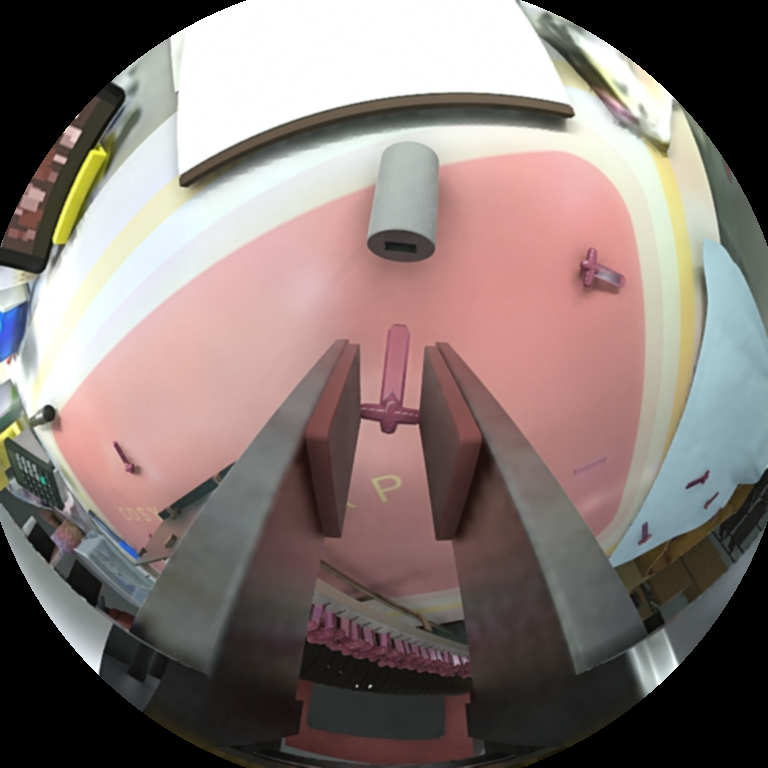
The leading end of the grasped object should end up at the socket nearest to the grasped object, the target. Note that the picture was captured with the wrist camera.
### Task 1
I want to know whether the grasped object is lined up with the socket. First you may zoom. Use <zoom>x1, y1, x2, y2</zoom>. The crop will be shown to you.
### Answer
<zoom>300, 220, 560, 480</zoom>
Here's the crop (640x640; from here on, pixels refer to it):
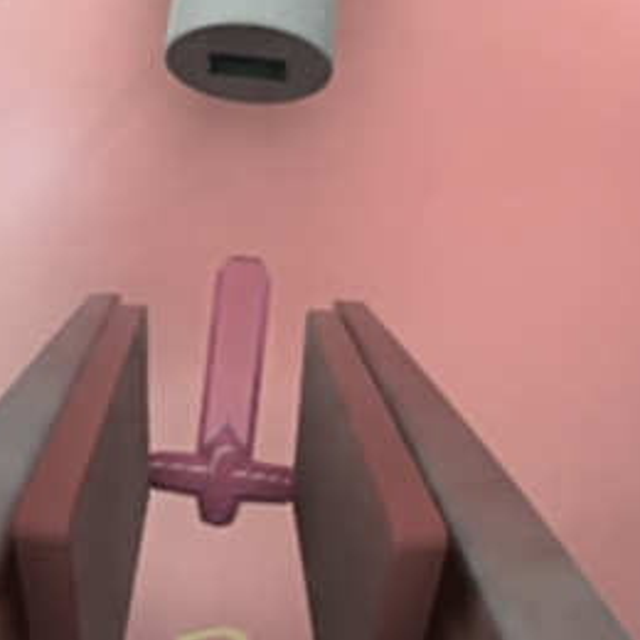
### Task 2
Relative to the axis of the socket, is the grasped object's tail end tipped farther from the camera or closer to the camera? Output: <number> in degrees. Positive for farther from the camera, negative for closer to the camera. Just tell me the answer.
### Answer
1
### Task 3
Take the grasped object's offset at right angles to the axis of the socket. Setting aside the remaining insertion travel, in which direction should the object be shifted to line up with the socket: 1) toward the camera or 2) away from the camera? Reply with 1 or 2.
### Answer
1
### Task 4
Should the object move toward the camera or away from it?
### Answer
toward
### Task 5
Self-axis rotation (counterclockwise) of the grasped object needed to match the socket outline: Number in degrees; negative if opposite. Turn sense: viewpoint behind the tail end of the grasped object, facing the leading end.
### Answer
0
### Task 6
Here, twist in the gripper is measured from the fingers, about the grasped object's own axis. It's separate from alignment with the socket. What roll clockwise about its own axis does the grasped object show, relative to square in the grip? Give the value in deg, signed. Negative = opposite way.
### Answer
0
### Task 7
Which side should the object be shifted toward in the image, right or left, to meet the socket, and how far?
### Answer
Left, 2 mm
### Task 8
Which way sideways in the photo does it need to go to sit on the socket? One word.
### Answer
left
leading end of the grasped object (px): x=245, y=258
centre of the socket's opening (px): x=248, y=67
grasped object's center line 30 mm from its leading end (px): x=216, y=516
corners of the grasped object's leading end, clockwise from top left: x=222, y=254, x=270, y=259, x=268, y=263, x=221, y=258
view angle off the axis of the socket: 61 degrees
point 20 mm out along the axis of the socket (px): x=231, y=223
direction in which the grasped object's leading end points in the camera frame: [0.11, -0.99, 0.01]
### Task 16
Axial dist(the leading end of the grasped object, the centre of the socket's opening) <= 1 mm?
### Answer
no
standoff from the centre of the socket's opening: 2.3 cm
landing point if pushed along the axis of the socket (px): x=263, y=85
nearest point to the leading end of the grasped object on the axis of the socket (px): x=228, y=247
